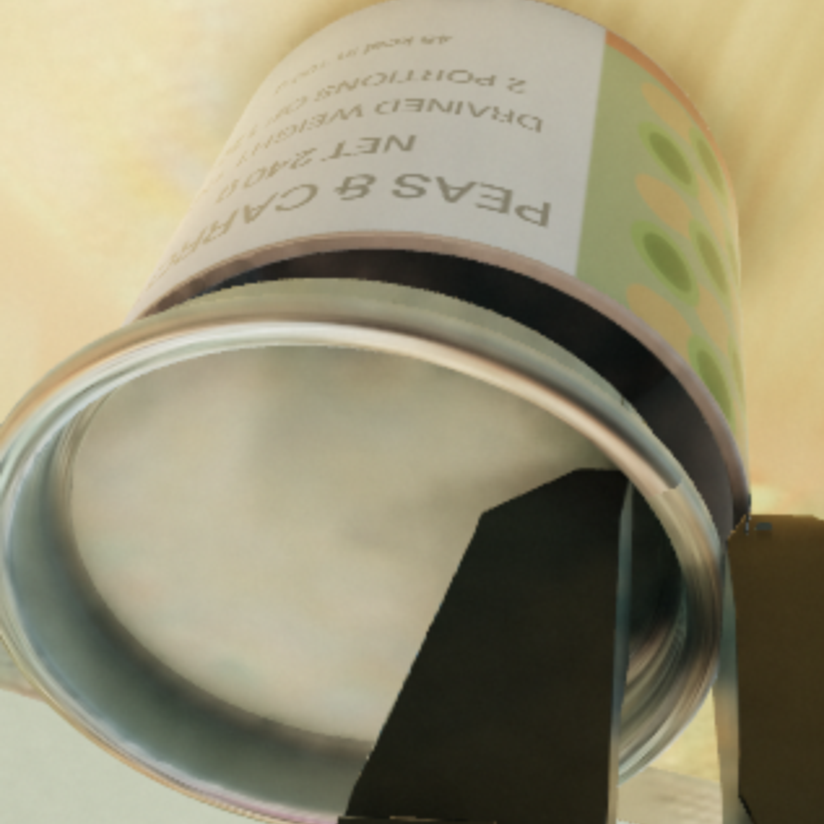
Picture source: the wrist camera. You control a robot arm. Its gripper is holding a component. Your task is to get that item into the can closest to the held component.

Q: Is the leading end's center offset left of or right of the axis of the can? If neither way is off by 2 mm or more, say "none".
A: left

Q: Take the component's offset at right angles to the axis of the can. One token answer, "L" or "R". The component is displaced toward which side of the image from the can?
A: L

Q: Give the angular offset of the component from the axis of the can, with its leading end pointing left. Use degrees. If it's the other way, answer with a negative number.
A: 1

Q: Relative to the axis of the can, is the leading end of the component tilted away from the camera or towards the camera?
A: towards

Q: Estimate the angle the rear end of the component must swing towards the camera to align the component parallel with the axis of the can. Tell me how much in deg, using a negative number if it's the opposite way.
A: 3

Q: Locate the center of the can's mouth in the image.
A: (414,527)

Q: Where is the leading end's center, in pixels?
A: (371,541)

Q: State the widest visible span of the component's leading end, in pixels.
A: 655 px

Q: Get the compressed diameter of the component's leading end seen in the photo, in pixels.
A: 461 px

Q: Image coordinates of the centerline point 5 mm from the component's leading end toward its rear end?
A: (361,580)

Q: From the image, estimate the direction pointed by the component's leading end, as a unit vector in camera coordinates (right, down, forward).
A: [0.02, -0.61, 0.79]

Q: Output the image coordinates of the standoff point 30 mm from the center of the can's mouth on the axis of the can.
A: (355,782)

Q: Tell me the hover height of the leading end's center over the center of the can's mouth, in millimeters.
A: 3.1 mm

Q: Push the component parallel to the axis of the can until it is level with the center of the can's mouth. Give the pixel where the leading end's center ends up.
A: (377,519)

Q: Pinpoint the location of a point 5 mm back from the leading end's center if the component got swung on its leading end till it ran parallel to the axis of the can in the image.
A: (361,578)

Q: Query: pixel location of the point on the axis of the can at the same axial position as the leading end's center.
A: (409,549)
